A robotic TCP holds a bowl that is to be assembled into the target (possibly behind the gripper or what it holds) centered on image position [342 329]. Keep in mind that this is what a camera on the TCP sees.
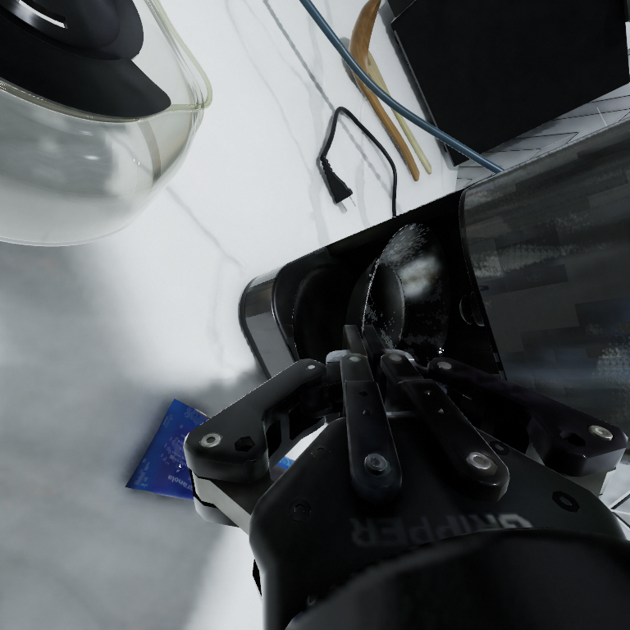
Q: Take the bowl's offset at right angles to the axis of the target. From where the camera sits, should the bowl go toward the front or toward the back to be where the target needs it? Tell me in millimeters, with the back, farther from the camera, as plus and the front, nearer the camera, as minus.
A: +11.0 mm
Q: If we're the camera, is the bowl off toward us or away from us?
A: toward us
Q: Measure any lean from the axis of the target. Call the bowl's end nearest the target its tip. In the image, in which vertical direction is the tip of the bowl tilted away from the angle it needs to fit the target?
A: Up
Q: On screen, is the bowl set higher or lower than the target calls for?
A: higher
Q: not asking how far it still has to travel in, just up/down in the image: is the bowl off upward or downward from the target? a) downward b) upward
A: b
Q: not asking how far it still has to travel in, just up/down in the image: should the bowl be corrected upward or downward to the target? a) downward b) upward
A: a
